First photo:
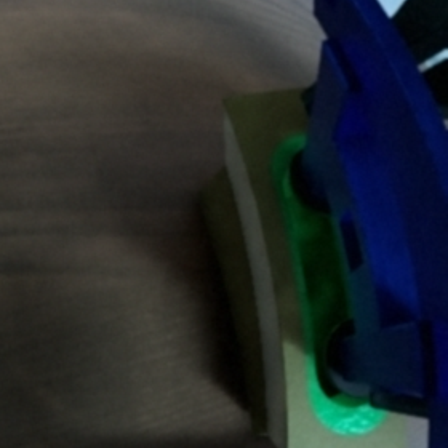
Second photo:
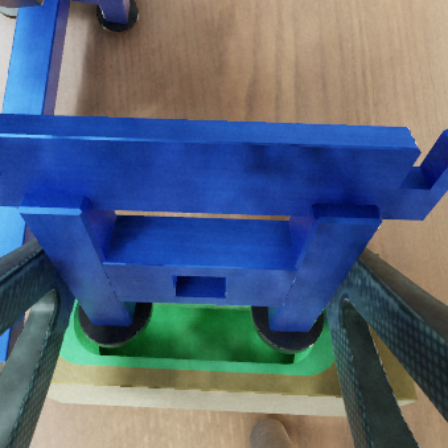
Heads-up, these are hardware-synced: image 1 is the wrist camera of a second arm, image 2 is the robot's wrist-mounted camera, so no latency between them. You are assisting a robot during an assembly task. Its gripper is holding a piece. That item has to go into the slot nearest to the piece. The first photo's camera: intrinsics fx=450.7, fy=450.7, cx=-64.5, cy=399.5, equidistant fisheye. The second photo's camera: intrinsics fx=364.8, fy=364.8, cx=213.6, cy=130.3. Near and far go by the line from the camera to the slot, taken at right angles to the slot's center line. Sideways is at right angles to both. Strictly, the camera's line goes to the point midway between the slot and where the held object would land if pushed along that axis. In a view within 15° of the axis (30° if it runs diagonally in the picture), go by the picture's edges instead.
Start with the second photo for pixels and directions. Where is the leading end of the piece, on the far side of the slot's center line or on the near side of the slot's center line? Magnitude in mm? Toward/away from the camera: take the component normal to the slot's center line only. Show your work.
The second photo: leading end at (201, 311), slot at (196, 314)
The first photo: leading end at (342, 267), slot at (340, 276)
Let g be the gap along the axis, d the offset away from the second photo's camera, and s the offset to the right in the second photo
s ≈ 1.8 mm
In the second photo it looks 0.7 mm out along the axis: 0.26 g + 0.96 d - 0.03 s = 0.7
In the first photo it looks 2.2 mm out along the axis: 0.33 g - 0.88 d + 0.34 s = 2.2
Solving: g = 4.0 mm, d = -0.3 mm
Final answer: Near side, 0.3 mm

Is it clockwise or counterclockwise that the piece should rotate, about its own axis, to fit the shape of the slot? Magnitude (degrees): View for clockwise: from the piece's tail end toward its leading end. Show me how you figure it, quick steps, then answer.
Across its leading end, its midline runs from (82, 307) to (320, 315)
Matched to the slot, that would run from (82, 305) to (321, 316)
So it's rolled about 1° counterclockwise
Final answer: Clockwise, 1°

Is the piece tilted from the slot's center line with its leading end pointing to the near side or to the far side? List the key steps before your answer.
If it were straight, the piece would be seen about 16° from end-on
It's seen about 18° from end-on
Its tail end leans 18 - 16 = 2° to the far side, so its leading end points to the near side
Final answer: Near side
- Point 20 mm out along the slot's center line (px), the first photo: (358, 262)
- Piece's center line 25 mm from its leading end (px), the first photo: (363, 248)
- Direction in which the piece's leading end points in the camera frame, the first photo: [0.61, -0.08, 0.79]
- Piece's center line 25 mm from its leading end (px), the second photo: (201, 277)
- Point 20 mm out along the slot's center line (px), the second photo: (195, 292)
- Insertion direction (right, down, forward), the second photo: [-0.02, 0.67, 0.75]
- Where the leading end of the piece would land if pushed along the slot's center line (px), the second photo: (201, 314)
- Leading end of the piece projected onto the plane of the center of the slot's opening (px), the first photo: (339, 270)

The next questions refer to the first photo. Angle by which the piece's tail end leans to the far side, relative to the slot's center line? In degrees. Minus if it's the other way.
-2
